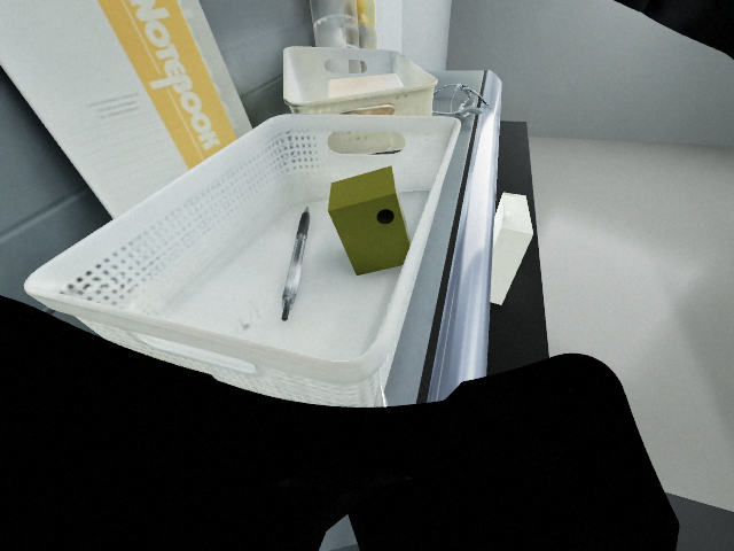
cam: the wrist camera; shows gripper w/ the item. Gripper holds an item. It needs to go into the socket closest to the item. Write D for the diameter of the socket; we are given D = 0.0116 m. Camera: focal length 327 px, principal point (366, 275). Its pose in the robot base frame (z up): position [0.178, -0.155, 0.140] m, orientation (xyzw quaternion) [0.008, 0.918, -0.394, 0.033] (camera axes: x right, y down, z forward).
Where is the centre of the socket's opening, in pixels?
(385, 216)
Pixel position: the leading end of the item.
(379, 385)
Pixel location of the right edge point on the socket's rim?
(394, 216)
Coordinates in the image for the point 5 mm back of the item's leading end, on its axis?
(380, 397)
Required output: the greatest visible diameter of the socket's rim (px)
18 px
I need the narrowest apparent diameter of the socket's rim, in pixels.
15 px
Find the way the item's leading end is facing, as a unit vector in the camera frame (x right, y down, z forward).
[-0.02, -0.69, 0.72]
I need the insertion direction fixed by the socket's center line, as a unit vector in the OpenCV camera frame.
[-0.02, -0.69, 0.73]
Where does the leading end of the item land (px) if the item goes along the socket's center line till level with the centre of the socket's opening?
(371, 225)
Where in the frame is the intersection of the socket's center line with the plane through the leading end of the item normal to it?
(402, 377)
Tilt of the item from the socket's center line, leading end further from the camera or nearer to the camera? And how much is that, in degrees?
Hard to tell from this view: somewhere between 13.0° nearer and 18.0° further. I'd look again from closer, or from another side.
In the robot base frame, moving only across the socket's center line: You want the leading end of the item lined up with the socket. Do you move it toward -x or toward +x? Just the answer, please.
-x
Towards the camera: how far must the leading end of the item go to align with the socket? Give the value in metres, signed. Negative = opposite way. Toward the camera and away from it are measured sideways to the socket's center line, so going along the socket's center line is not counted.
0.006
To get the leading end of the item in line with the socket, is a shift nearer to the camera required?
Yes
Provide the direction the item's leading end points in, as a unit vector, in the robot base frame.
[0.03, -1.00, 0.01]
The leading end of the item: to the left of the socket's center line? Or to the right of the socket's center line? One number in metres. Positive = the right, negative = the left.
-0.009
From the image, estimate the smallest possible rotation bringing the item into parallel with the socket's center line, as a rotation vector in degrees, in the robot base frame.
[0, 0, 0]
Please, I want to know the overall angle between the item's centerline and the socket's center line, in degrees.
0.4°
